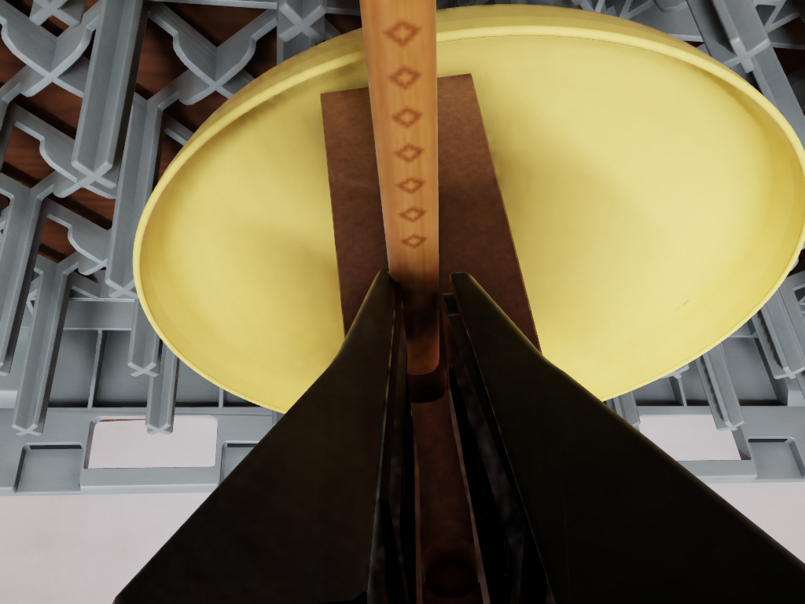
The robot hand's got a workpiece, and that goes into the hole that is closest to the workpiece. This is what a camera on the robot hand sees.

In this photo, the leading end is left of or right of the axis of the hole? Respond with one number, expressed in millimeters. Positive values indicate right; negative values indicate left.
0

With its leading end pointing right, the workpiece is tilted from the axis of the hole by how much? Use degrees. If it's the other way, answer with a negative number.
-1

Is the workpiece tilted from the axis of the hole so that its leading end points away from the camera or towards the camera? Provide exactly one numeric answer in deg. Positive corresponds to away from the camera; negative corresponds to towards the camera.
0

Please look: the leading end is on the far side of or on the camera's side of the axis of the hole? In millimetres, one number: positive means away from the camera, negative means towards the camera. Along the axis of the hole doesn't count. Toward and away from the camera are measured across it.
+2

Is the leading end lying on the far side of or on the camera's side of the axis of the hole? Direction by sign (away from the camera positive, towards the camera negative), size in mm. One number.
+2
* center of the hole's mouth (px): (421, 379)
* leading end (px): (419, 359)
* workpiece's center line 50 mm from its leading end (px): (408, 170)
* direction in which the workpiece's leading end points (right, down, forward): [0.05, 0.54, 0.84]
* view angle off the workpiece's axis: 29°
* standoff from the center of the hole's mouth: 3 mm
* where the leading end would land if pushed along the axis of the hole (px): (420, 367)
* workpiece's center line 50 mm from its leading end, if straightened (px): (401, 170)
